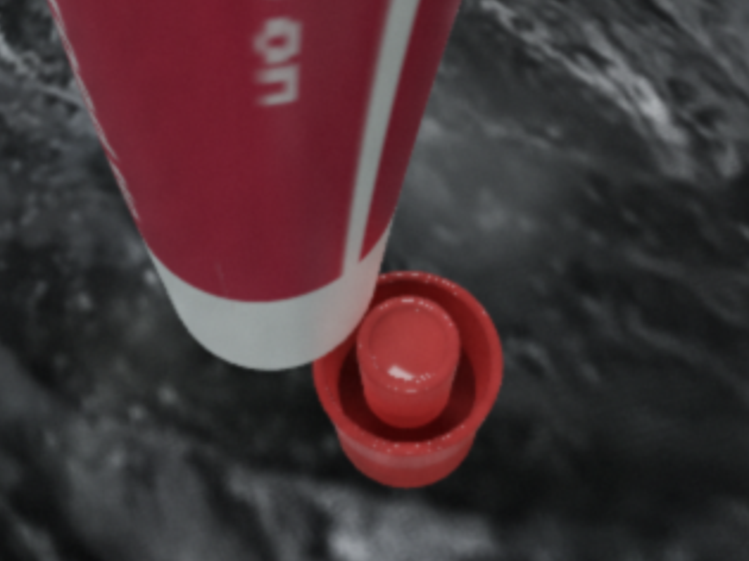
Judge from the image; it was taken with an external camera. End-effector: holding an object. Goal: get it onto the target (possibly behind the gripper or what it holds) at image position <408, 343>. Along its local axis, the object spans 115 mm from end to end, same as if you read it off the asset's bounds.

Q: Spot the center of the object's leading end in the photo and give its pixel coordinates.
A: [272, 266]
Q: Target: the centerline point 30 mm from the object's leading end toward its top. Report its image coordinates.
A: [260, 69]
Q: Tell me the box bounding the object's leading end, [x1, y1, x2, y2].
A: [169, 167, 376, 372]
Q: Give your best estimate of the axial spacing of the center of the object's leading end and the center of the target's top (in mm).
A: 12.1 mm
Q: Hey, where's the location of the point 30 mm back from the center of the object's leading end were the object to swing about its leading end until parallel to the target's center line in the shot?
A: [214, 24]
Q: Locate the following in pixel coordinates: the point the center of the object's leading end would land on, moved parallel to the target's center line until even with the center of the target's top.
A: [288, 320]
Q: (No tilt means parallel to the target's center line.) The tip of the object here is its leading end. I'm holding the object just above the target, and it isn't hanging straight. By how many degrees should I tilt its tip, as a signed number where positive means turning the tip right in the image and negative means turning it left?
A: 4°
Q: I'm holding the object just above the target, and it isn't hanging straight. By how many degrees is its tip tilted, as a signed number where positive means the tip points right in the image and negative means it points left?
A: -4°
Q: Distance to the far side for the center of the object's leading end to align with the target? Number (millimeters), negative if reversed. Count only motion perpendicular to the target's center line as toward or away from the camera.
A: -3.9
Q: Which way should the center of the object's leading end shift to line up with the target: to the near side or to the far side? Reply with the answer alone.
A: near side
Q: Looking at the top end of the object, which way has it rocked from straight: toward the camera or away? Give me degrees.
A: Toward the camera, 6°
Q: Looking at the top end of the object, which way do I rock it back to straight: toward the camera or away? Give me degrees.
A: Away from the camera, 6°
